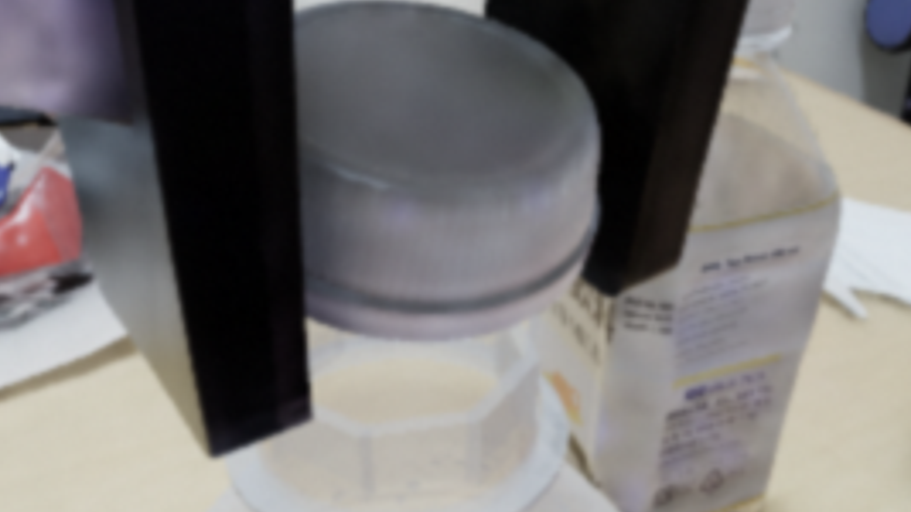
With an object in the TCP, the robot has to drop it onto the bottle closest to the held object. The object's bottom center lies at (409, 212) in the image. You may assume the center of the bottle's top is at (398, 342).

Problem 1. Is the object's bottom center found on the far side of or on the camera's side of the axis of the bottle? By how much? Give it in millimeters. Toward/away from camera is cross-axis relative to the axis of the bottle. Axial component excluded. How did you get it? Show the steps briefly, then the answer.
Bottom at (409, 212), bottle at (398, 342)
Gap along the axis ≈ 11.8 mm
Pushed straight on, it lands at (414, 337)
Its miss has a component of 4.7 px away from the camera
Scale that way ≈ 6.77 px/mm
Offset = 4.7 / 6.77 = 0.7 mm
=> Far side, 0.7 mm
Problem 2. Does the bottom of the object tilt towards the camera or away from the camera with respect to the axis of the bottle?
Away
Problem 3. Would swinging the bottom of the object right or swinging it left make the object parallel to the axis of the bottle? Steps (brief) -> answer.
Bottom at (409, 212)
10 mm back along its center line: (422, 102)
If it were straight, that would be at (403, 85)
The difference has a component of 17.2 px right
At about 14.36 px/mm, that's 17.2 / 14.36 = 1.2 mm
Its back end leans asin(1.2 / 10) = 7° that way, so its bottom points left
=> Right
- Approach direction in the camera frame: [-0.05, 0.80, 0.59]
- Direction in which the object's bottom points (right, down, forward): [-0.21, 0.64, 0.74]
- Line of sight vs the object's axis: 49 deg
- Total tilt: 16 deg
